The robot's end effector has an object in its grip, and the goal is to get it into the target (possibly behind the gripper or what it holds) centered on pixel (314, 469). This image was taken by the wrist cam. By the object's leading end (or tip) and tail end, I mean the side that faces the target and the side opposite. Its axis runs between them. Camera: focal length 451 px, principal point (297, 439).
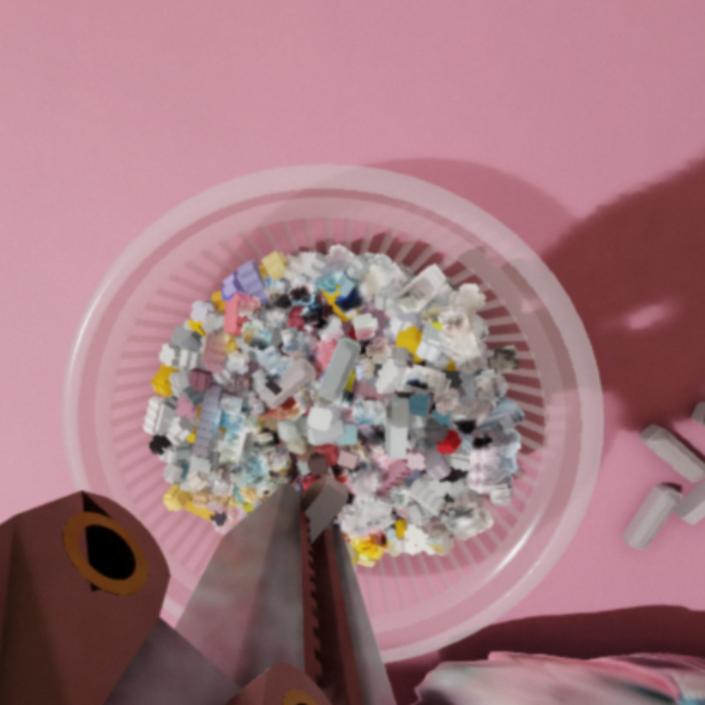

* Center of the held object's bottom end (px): (307, 511)
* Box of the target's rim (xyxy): [75, 186, 586, 658]
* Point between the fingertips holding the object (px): (282, 547)
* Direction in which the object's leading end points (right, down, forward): [0.07, -0.31, 0.95]
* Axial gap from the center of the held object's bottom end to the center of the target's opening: 37.4 mm
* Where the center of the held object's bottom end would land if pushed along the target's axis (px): (319, 445)
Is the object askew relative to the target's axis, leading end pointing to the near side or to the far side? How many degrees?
4.3 deg to the far side
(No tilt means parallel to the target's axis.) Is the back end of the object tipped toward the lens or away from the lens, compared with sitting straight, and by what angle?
Toward the lens, 4.3°
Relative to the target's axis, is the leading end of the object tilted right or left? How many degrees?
2.1 deg left
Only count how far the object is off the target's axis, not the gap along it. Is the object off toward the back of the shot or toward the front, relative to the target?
Toward the front
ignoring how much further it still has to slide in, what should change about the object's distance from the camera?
make it farther
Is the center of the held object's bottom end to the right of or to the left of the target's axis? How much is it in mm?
0.1 mm right
